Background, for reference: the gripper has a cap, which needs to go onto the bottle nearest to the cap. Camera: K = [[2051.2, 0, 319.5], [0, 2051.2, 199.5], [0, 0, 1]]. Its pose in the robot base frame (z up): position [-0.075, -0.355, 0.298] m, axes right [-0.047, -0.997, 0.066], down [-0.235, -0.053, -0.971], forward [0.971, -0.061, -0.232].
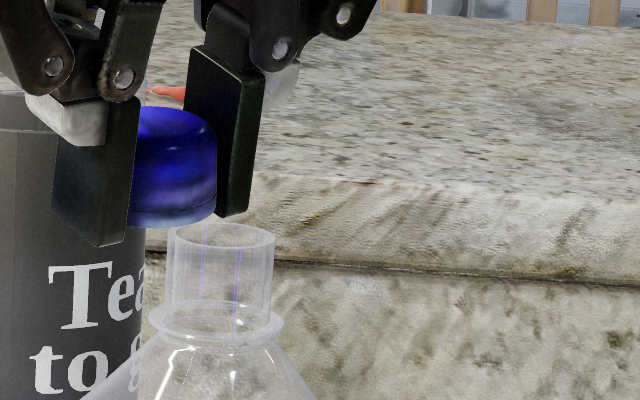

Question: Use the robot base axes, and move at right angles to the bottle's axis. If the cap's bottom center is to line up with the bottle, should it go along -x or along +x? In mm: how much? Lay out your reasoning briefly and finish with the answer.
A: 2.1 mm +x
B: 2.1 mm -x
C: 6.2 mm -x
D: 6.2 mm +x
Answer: Move right ≈ 16.9 mm, along [0.00, -1.00, 0.00]
Move to the far side ≈ -6.2 mm, along [1.00, 0.00, 0.00]
x: 16.9 × 0.0 + -6.2 × 1.0 = -6.2 mm
Final answer: C

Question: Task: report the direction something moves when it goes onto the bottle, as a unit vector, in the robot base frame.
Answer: [0.00, 0.00, -1.00]

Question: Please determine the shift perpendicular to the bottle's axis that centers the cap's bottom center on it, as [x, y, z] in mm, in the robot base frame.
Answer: [-6.1, -17.0, 0.0]

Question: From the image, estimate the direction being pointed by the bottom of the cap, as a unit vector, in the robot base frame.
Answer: [0.15, -0.01, -0.99]

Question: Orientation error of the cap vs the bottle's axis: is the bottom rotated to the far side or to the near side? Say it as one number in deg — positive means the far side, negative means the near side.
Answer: 9

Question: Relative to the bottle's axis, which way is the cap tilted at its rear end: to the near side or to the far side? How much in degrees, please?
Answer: 9° to the near side

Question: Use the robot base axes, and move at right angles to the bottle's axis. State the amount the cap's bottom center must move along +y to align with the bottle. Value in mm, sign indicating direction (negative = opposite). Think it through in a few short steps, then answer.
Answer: Move right ≈ 16.9 mm, along [0.00, -1.00, 0.00]
Move to the far side ≈ -6.2 mm, along [1.00, 0.00, 0.00]
y: 16.9 × -1.0 + -6.2 × 0.0 = -16.9 mm
Final answer: -16.9

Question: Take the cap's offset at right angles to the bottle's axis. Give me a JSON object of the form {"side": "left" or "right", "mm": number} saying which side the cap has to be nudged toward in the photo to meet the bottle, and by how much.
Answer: {"side": "right", "mm": 16.9}

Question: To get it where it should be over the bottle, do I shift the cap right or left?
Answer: right

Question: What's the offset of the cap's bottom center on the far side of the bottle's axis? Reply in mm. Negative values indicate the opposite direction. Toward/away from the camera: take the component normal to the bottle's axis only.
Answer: 6.2
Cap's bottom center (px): (151, 203)
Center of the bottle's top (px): (221, 234)
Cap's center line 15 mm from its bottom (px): (153, 144)
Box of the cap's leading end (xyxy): [86, 179, 215, 229]
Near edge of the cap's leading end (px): (148, 228)
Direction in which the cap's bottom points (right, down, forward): [-0.07, 0.93, 0.37]
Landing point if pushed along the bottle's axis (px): (150, 224)
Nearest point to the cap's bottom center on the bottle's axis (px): (223, 213)
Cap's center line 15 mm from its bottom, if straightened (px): (154, 141)
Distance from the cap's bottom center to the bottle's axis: 18.0 mm
